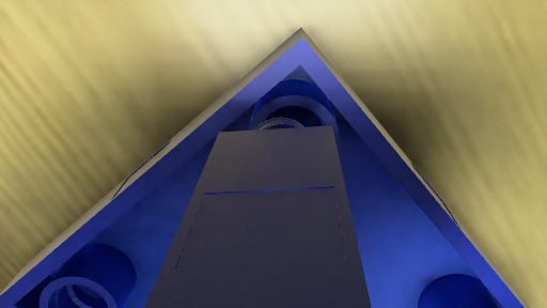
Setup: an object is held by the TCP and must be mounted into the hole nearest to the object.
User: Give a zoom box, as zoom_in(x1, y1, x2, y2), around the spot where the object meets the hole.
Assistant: zoom_in(140, 48, 400, 308)
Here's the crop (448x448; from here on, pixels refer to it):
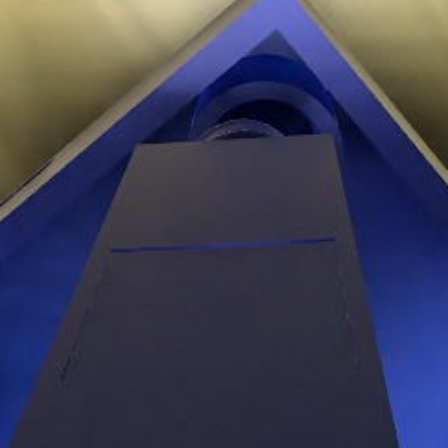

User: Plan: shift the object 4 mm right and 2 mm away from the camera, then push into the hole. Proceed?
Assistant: Yes. It's already straight, so go ahead.

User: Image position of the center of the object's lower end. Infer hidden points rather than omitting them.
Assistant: (243, 170)

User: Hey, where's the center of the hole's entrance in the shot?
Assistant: (264, 159)

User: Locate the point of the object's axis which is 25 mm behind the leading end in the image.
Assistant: (239, 227)

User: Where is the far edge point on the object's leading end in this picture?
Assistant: (242, 222)

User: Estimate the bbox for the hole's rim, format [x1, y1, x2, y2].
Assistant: [202, 99, 325, 216]

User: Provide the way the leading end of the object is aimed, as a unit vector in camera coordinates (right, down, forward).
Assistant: [0.04, -0.37, 0.93]

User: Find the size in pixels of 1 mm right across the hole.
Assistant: 5.0

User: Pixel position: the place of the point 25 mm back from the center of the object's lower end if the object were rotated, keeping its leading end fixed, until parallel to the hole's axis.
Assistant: (240, 224)

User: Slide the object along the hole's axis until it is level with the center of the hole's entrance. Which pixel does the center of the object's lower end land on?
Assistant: (245, 146)
